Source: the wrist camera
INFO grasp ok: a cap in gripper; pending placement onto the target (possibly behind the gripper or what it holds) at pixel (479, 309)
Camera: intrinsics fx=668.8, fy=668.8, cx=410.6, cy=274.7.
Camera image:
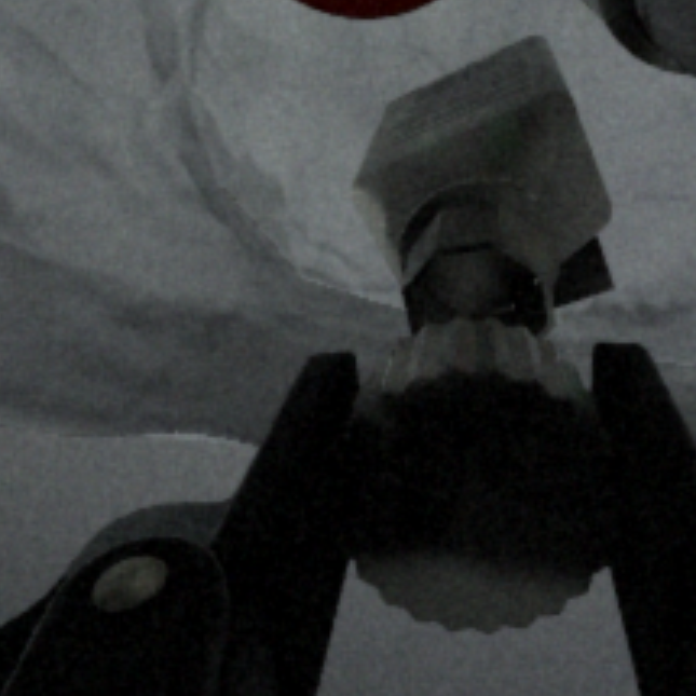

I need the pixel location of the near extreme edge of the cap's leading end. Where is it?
[474, 314]
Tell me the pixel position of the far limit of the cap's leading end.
[472, 541]
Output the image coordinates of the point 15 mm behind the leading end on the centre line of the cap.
[473, 490]
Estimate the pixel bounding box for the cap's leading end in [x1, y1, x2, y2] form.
[353, 315, 597, 541]
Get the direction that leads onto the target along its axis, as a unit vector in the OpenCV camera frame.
[0.09, -0.50, 0.86]
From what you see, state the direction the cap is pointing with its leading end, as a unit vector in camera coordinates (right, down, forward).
[0.09, -0.21, 0.97]
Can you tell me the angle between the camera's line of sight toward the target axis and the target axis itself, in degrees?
33 deg
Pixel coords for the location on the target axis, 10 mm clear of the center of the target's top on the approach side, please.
[478, 343]
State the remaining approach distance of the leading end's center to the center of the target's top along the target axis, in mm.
30.7 mm
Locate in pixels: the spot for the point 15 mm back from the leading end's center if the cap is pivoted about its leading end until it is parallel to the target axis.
[471, 523]
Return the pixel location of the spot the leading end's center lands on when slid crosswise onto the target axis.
[478, 434]
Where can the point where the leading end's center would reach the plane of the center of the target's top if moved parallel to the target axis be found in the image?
[475, 308]
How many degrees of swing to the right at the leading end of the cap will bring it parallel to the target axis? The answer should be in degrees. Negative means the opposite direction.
0
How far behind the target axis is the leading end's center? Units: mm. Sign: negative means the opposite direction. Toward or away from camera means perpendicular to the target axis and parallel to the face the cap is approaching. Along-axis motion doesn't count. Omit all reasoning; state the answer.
-0.2
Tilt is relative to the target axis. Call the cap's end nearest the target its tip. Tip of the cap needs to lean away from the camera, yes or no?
No
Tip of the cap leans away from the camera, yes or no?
Yes
